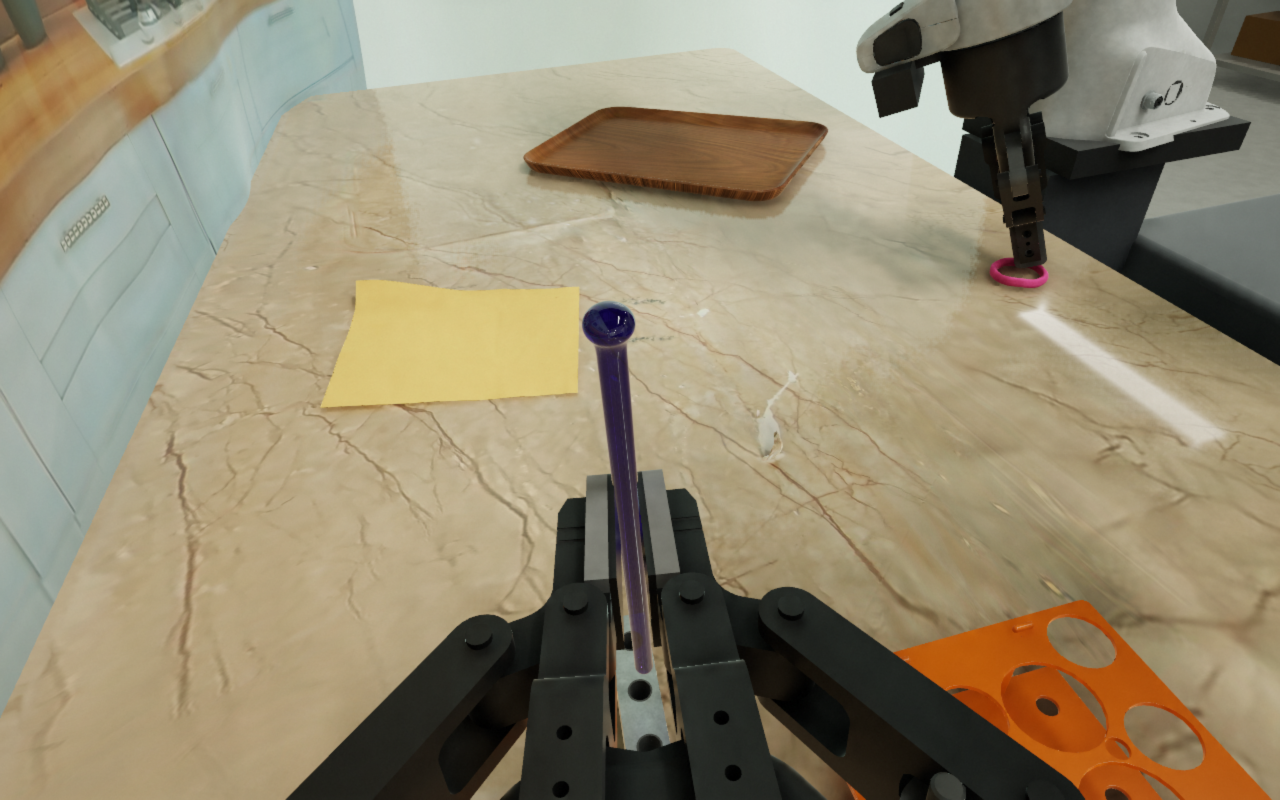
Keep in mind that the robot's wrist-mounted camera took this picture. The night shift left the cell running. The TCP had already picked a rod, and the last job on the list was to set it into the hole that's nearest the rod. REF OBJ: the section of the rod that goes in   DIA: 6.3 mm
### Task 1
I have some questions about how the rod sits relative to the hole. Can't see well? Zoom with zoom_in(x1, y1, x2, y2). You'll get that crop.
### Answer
zoom_in(580, 590, 710, 720)
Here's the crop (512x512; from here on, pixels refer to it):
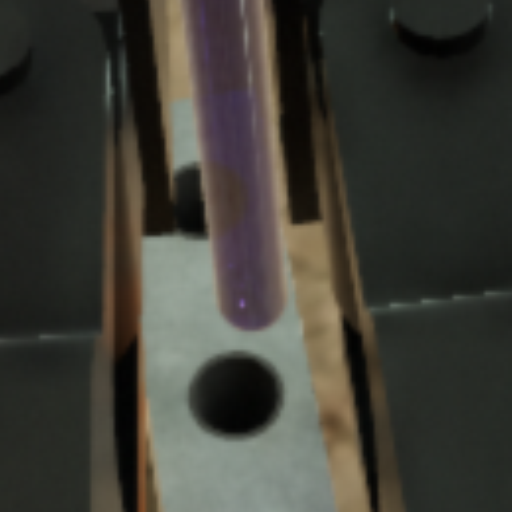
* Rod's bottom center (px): (253, 307)
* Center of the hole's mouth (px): (236, 395)
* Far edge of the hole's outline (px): (232, 357)
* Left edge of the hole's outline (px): (194, 399)
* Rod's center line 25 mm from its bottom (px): (240, 181)
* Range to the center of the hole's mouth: 28.3 cm
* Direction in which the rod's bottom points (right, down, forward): [0.05, 0.68, 0.73]
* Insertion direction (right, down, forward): [0.05, 0.80, 0.60]
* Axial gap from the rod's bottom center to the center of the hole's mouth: 13.1 mm
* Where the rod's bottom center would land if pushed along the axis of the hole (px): (260, 390)
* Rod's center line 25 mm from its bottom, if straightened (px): (238, 133)
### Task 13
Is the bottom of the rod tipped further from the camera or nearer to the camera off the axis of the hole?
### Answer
Further
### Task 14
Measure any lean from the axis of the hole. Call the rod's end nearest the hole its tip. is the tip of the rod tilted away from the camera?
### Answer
yes
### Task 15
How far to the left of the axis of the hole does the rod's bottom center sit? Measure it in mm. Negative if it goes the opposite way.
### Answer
-2.2
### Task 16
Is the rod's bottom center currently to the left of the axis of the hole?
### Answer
No
